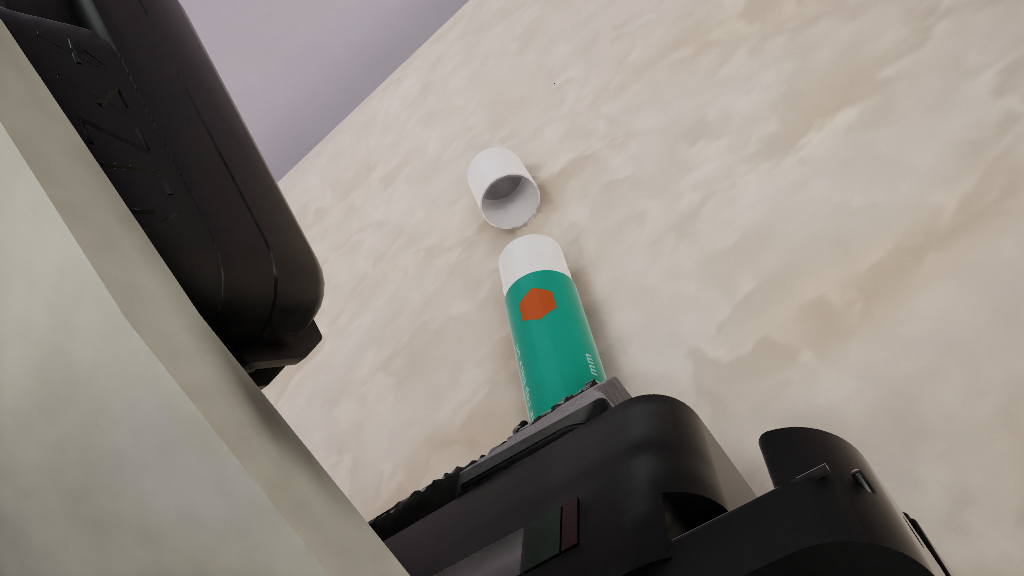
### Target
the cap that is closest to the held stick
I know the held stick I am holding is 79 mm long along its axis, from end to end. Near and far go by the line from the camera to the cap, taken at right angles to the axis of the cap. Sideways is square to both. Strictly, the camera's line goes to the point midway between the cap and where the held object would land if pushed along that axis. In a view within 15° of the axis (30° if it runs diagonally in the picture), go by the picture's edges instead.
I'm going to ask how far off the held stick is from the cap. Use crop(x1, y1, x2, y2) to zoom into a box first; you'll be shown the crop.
crop(400, 130, 710, 440)
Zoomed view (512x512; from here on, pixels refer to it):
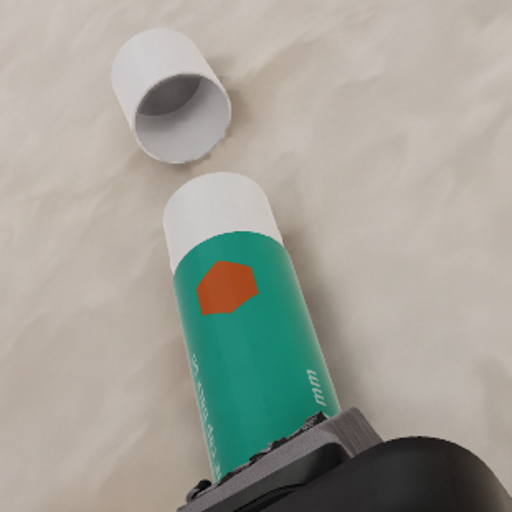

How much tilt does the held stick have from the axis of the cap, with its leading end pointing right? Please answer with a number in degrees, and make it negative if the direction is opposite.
8

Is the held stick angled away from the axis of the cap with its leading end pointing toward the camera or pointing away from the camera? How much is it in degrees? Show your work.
Leading end at (215, 213)
30 mm back along its center line: (250, 341)
If it were straight, that would be at (270, 318)
The difference has a component of 12.3 px away from the camera
At about 5.18 px/mm, that's 12.3 / 5.18 = 2.4 mm
Its rear end leans asin(2.4 / 30) = 5° that way, so its leading end points toward the camera
So: Toward, 5°

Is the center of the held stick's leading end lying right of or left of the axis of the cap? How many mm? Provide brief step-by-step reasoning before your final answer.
Leading end at (215, 213), cap at (182, 118)
Gap along the axis ≈ 34.4 mm
Pushed straight in, it lands at (167, 121)
Its miss has a component of 14.5 px left
Scale that way ≈ 5.28 px/mm
Offset = 14.5 / 5.28 = 2.7 mm
So: Left, 2.7 mm

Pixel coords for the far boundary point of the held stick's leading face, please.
(235, 248)

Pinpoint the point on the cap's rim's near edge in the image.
(161, 80)

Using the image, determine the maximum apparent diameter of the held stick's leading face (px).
107 px

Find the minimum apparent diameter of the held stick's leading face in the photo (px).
81 px

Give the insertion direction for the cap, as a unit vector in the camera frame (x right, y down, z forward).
[-0.24, -0.54, 0.81]

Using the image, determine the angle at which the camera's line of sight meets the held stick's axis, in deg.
40°

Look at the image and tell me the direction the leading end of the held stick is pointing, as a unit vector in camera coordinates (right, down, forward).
[-0.15, -0.66, 0.74]
